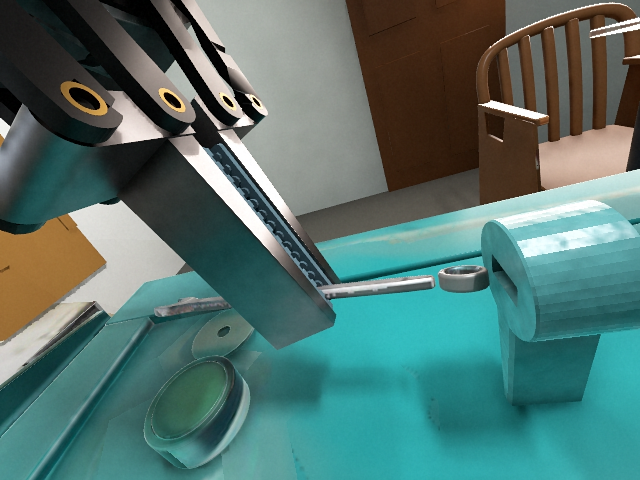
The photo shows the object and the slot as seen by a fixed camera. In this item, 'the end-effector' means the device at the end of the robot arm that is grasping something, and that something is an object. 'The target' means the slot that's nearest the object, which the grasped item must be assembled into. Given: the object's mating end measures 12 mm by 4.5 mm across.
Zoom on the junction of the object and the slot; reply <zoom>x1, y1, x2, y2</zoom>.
<zoom>320, 170, 530, 380</zoom>
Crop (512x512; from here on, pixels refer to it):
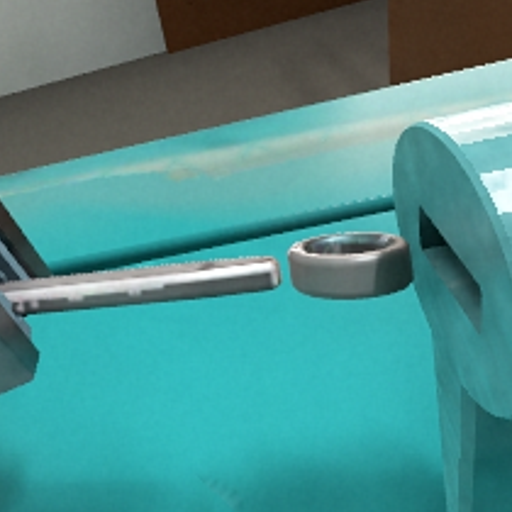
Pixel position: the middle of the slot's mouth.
(447, 265)
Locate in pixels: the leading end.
(409, 258)
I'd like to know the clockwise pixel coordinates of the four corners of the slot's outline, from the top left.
(418, 202), (481, 288), (481, 337), (420, 247)
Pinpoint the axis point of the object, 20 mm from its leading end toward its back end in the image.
(218, 277)
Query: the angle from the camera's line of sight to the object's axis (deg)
78 deg
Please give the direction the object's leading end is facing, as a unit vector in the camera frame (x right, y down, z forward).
[0.94, -0.15, -0.31]
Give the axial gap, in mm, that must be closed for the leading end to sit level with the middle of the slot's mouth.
1.3 mm
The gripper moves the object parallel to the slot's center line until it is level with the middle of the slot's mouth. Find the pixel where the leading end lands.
(423, 255)
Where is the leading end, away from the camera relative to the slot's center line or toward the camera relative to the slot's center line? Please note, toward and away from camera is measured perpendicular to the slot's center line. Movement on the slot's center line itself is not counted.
away
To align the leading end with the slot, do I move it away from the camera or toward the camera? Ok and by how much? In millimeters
toward, 6.9 mm
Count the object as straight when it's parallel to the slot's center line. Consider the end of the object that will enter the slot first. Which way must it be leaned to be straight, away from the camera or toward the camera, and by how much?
Away from the camera, 2°
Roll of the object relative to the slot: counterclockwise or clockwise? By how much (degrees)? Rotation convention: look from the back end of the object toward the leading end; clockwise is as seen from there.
counterclockwise, 25 deg
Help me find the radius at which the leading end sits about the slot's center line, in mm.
7.1 mm
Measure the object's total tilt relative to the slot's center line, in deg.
5 deg
